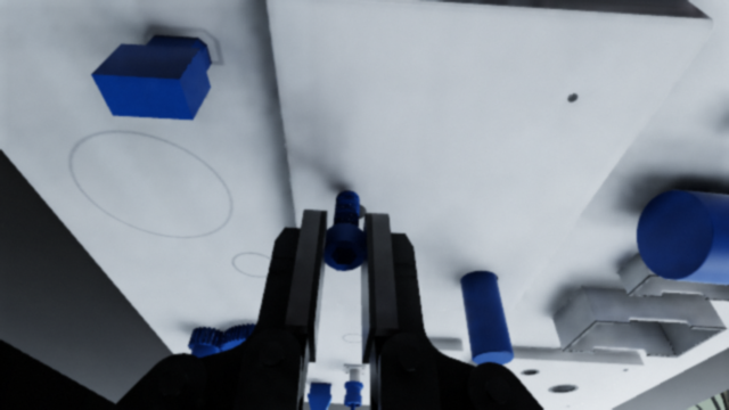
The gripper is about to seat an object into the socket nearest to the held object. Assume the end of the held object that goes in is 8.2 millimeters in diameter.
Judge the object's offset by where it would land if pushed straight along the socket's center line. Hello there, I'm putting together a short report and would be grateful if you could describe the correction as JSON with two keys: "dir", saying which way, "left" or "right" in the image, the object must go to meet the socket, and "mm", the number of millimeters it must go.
{"dir": "right", "mm": 2.6}
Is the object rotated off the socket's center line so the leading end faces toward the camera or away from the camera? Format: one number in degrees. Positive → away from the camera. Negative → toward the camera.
+11
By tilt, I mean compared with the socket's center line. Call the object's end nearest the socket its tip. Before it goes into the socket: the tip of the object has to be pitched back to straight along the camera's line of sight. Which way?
Toward the lens
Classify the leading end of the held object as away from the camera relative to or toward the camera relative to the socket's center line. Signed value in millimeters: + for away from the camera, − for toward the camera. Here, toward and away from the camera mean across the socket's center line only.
-9.6
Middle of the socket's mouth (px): [354, 211]
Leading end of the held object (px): [347, 199]
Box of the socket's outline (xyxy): [342, 203, 366, 219]
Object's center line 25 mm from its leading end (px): [344, 249]
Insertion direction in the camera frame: [0.03, -0.74, 0.67]
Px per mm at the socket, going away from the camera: 1.7
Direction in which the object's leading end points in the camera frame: [0.01, -0.61, 0.79]
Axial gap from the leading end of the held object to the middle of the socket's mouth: 2.9 mm
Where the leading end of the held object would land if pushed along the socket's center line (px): [348, 193]
